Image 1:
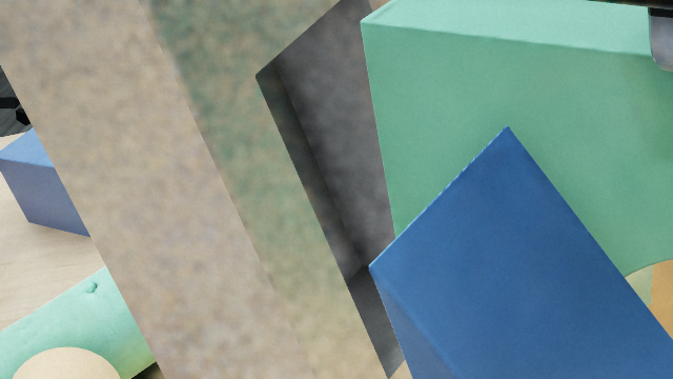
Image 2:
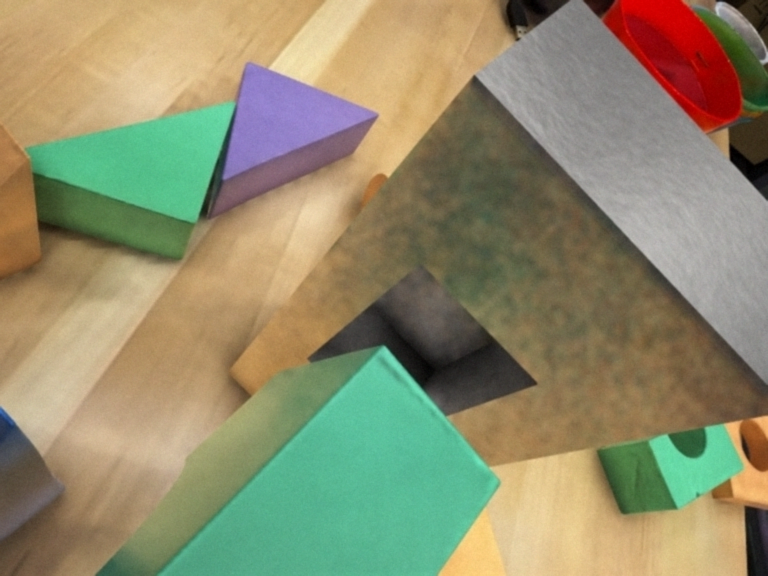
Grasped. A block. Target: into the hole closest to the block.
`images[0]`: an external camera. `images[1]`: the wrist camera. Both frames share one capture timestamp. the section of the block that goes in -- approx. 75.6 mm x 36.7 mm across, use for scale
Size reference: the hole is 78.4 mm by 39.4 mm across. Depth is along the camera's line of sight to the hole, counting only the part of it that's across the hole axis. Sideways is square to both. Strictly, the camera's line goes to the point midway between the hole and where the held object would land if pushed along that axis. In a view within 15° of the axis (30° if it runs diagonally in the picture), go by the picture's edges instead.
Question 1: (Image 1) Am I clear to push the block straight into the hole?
No. Swing the block's tail end 9° up in the image and 3° closer to the camera, pivoting on its leading end. Twist it 7° counterclockwise, as seen from its tail end. Shift the block 6.1 mm down in the image and 5.8 mm farther from the camera. Then push it straight in.
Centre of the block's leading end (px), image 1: (437, 156)
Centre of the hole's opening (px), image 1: (374, 184)
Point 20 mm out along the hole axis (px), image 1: (449, 185)
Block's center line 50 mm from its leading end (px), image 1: (661, 198)
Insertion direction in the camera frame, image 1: [-0.76, -0.02, 0.65]
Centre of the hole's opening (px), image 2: (399, 368)
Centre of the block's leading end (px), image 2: (366, 412)
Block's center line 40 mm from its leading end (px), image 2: (246, 544)
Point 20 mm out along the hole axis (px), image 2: (359, 419)
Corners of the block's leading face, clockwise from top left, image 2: (280, 369), (386, 341), (503, 481), (355, 454)
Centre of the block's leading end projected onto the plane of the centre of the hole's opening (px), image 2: (410, 357)
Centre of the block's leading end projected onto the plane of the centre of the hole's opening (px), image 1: (358, 155)
